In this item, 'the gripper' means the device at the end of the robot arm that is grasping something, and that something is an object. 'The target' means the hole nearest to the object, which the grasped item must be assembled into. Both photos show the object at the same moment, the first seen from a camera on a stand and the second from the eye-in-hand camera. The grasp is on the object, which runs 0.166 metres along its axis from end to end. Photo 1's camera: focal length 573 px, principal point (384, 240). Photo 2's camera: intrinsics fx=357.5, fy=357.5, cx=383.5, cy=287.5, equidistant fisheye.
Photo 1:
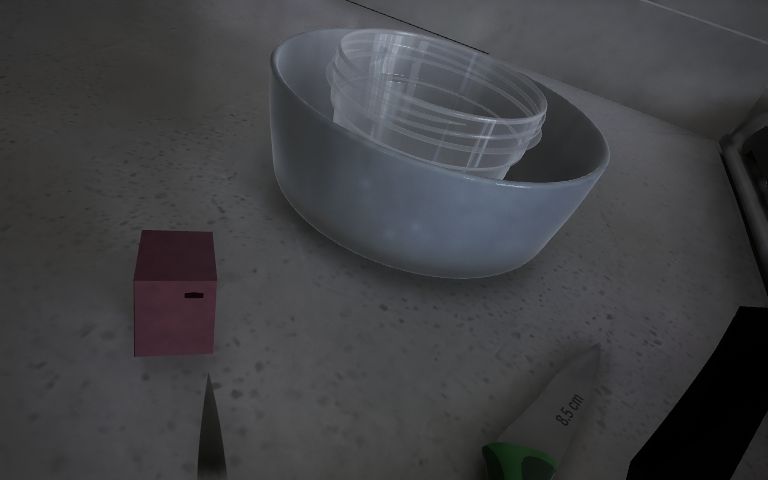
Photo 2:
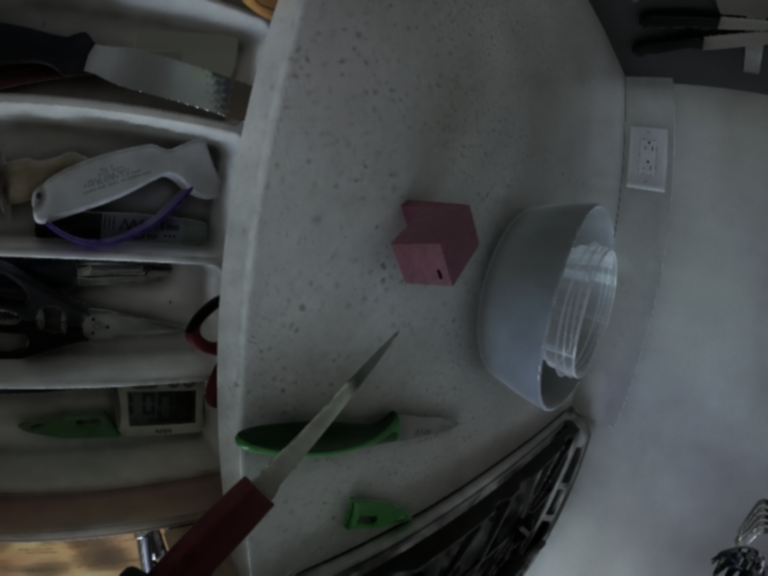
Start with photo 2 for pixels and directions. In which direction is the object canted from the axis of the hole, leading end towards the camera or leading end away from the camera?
Towards
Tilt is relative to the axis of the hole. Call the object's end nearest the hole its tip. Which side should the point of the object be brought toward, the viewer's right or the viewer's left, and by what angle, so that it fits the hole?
The viewer's left, 3°
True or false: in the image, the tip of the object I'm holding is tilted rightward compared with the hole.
True
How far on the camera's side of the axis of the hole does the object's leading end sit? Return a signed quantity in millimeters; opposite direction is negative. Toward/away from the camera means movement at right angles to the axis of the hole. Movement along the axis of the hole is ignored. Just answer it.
-4
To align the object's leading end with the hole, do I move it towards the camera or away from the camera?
Towards
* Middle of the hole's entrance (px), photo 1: (193, 295)
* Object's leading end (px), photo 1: (208, 373)
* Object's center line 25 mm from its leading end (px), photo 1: (211, 453)
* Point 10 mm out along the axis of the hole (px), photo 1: (194, 313)
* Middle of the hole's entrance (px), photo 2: (439, 274)
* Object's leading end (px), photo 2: (399, 330)
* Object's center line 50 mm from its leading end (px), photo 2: (316, 428)
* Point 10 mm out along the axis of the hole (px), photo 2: (430, 288)
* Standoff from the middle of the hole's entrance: 33 mm
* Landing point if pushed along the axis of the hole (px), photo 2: (435, 279)
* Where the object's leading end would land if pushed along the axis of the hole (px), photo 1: (204, 304)
